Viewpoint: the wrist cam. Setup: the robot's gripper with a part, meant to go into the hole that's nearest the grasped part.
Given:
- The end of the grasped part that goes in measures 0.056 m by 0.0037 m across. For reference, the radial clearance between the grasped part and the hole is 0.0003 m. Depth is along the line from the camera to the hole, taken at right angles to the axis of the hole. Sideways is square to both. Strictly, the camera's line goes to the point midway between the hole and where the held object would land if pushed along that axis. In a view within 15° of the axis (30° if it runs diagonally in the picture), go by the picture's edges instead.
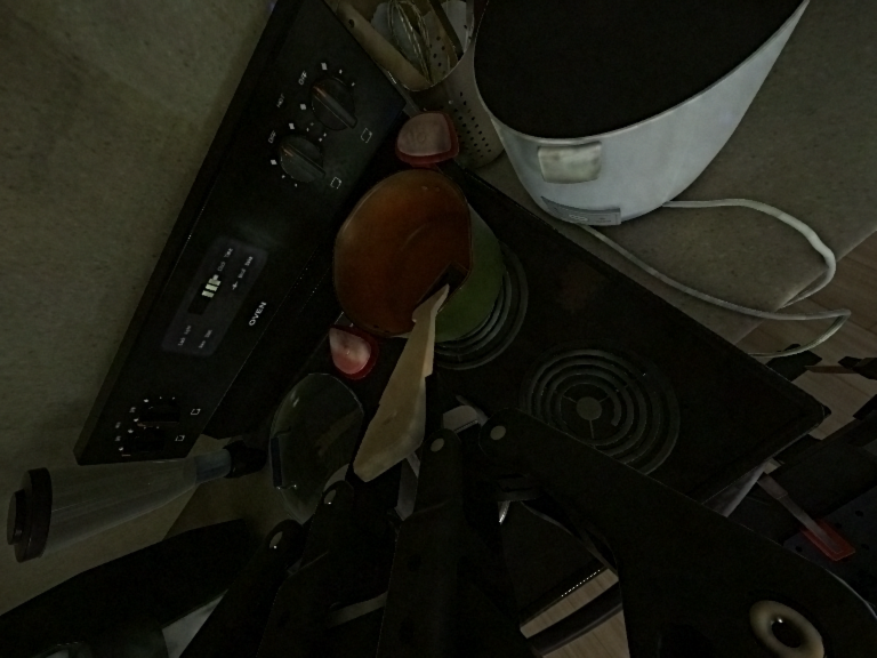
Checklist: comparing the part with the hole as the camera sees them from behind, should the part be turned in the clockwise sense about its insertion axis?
No
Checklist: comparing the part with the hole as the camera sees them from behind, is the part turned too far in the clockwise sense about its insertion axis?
Yes
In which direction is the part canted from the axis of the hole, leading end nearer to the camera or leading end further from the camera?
further
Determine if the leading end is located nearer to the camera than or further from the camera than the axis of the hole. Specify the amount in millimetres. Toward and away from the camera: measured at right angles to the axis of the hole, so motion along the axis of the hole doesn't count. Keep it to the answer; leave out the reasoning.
4.6 mm further
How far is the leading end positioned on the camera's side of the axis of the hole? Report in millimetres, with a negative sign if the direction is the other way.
-4.6
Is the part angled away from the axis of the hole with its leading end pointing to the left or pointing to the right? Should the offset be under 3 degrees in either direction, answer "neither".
neither
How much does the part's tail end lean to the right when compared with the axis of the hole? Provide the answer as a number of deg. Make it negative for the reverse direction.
1
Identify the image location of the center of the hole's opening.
[435, 288]
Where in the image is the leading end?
[432, 296]
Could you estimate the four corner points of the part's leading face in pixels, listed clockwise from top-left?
[417, 306], [445, 284], [446, 286], [418, 308]
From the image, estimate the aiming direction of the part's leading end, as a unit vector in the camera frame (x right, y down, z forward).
[0.03, -0.28, 0.96]
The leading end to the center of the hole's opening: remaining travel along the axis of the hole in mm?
Unclear from this far: about 0 to 32 mm. A closer look would help.
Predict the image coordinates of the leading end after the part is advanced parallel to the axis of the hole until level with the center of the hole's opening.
[434, 291]
